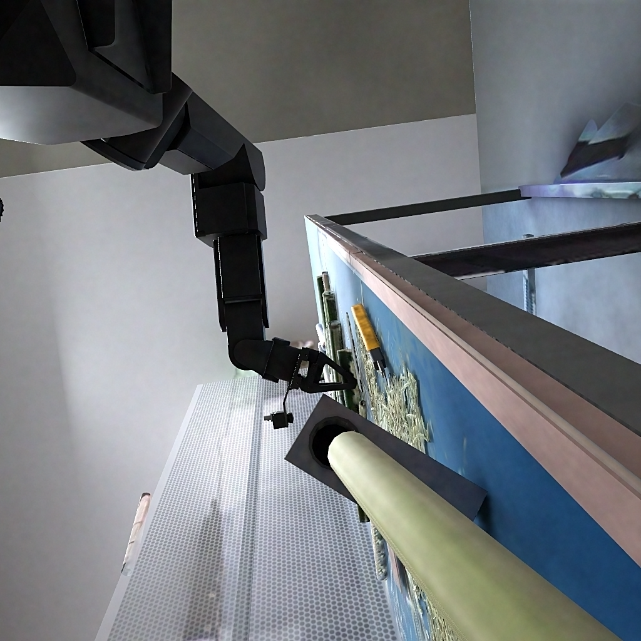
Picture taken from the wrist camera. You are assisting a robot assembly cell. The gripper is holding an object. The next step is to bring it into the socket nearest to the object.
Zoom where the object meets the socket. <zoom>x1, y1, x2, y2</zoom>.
<zoom>270, 390, 410, 530</zoom>
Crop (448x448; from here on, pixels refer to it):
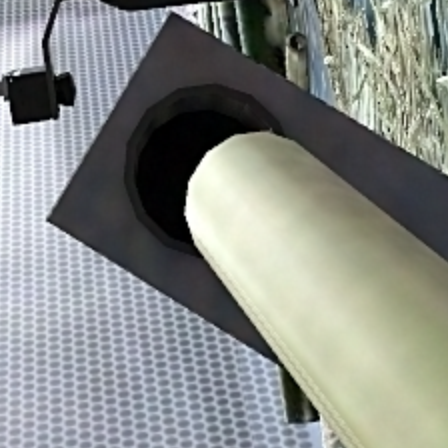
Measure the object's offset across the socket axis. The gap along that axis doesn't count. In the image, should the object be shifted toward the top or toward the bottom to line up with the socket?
Toward the top
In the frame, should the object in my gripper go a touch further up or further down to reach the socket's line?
up
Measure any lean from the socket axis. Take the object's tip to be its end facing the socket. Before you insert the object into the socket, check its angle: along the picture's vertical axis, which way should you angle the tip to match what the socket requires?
Down
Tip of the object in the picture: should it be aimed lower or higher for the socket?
lower
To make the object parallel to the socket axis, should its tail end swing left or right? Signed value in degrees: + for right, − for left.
-10
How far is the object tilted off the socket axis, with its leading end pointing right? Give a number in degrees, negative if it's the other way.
-10
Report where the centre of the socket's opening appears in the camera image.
(208, 169)
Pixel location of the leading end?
(256, 203)
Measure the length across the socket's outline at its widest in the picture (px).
154 px
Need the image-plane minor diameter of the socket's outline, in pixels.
148 px
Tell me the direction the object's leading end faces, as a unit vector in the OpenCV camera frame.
[-0.17, 0.02, 0.99]
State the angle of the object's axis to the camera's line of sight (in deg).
18°
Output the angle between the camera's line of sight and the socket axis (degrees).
3°
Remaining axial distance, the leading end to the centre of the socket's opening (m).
Hard to tell when looking along the axis: probably 0.0250 to 0.0540 m. A look from the side would settle it.
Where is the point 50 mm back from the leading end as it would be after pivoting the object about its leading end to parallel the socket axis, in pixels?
(280, 195)
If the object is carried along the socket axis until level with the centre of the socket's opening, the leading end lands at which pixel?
(245, 207)
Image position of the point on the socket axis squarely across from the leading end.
(214, 161)
